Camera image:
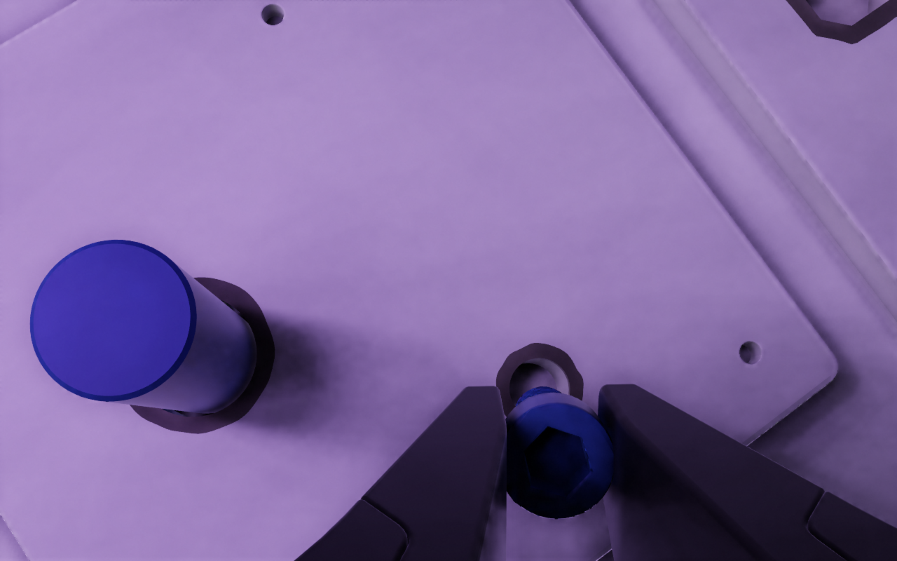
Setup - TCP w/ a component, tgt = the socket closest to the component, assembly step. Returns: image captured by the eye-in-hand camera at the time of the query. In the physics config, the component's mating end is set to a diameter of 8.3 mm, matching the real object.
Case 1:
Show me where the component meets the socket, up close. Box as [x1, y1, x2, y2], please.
[480, 310, 660, 490]
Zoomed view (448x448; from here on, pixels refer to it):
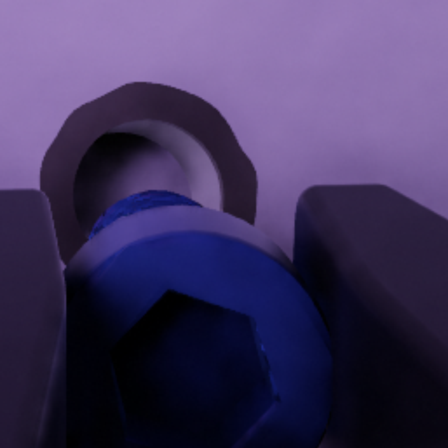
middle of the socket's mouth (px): (148, 195)
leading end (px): (156, 261)
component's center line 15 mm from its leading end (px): (172, 309)
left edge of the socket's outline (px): (72, 195)
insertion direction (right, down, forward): [-0.07, 0.17, 0.98]
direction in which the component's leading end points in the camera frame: [0.05, -0.01, 1.00]
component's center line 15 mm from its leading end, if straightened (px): (208, 254)
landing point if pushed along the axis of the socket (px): (142, 263)
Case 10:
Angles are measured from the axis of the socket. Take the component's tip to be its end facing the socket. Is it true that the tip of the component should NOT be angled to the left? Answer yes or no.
no
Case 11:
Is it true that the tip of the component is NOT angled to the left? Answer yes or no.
yes
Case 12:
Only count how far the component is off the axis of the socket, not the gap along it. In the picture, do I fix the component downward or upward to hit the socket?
Fix it upward in the picture.
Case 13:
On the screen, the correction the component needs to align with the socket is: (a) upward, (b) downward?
(a) upward
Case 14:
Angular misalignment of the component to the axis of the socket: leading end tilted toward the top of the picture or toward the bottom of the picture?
up
